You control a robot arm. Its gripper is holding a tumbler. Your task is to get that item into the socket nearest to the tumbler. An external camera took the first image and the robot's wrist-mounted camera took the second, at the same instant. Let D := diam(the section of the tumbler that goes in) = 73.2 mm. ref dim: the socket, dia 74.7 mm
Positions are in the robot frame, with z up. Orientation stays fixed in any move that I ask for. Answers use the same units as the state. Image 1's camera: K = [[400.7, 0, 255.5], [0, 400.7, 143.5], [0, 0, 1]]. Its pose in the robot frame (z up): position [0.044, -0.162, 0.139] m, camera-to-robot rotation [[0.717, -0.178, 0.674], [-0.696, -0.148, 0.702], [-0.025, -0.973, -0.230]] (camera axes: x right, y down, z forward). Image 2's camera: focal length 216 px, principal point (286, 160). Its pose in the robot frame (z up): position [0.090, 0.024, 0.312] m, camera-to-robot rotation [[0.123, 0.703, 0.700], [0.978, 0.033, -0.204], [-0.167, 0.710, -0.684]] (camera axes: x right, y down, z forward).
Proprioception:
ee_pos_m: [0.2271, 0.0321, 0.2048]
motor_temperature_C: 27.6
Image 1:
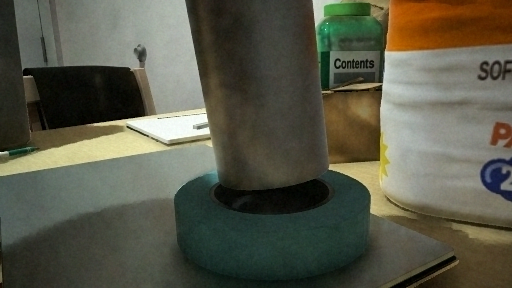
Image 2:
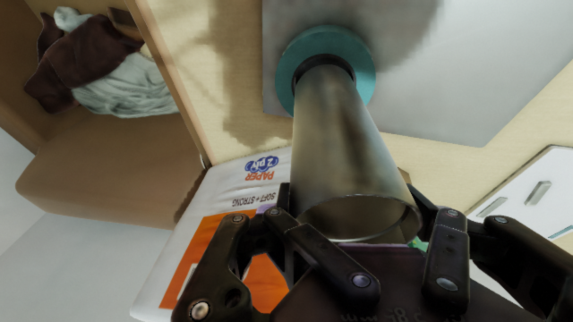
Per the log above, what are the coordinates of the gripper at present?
[0.2271, 0.0321, 0.2048]

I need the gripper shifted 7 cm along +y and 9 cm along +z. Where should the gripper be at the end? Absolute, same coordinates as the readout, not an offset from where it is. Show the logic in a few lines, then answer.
Now at [0.2271, 0.0321, 0.2048]
Move by [0.0000, 0.0700, 0.0900]
x: 0.2271 + 0.0000 = 0.2271
y: 0.0321 + 0.0700 = 0.1021
z: 0.2048 + 0.0900 = 0.2948
Answer: [0.2271, 0.1021, 0.2948]
